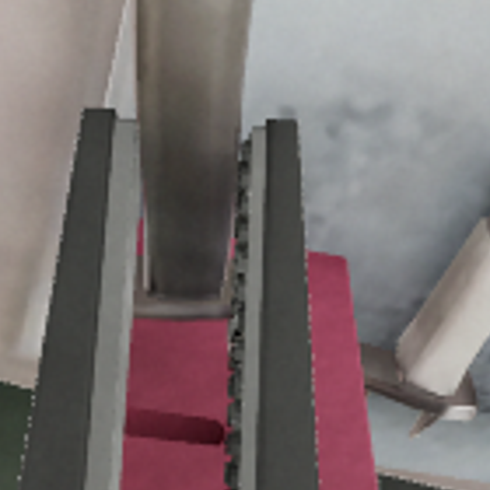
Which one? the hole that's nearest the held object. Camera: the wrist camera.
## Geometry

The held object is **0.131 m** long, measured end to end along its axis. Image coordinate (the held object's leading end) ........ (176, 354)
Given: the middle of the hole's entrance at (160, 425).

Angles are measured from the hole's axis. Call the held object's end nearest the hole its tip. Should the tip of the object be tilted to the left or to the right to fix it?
The tip should be tilted to the left.
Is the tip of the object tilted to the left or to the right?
The tip is tilted to the right.
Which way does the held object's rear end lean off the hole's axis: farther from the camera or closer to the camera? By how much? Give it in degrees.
14 deg closer
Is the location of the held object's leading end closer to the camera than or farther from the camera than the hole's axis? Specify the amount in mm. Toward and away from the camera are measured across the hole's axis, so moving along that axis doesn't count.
8.8 mm farther
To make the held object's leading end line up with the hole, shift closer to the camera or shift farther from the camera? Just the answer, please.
Closer
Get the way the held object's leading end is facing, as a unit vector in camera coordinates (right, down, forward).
[-0.07, 0.58, 0.81]
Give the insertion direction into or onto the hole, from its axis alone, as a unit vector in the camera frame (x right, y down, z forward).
[-0.28, 0.70, 0.66]
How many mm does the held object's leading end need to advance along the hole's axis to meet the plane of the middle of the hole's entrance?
14.9 mm
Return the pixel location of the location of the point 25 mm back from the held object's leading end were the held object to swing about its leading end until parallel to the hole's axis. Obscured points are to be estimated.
(204, 283)
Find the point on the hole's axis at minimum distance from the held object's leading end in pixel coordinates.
(175, 389)
